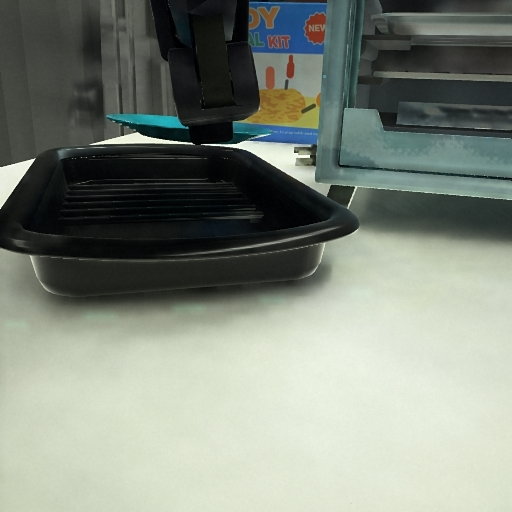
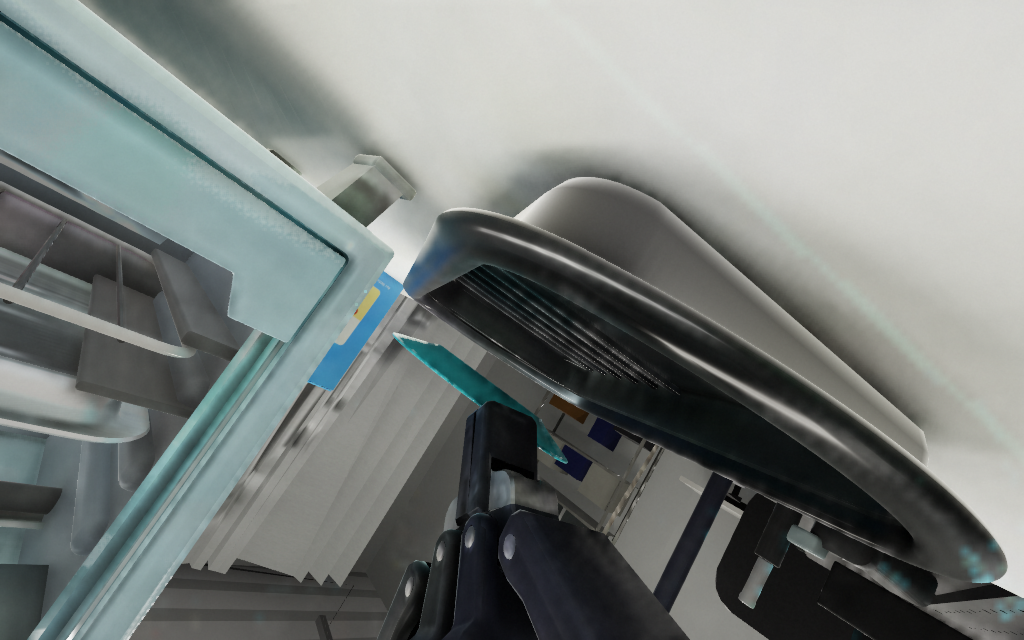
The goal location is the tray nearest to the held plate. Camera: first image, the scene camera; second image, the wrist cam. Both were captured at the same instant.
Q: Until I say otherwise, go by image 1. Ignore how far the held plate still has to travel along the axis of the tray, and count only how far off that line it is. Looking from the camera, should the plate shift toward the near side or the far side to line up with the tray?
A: Near side
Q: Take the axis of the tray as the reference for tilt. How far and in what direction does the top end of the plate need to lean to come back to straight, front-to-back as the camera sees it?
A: 2° toward the camera
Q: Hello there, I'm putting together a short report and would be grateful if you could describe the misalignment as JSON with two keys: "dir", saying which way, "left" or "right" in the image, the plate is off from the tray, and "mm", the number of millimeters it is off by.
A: {"dir": "right", "mm": 15}
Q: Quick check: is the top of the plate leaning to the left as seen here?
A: No.
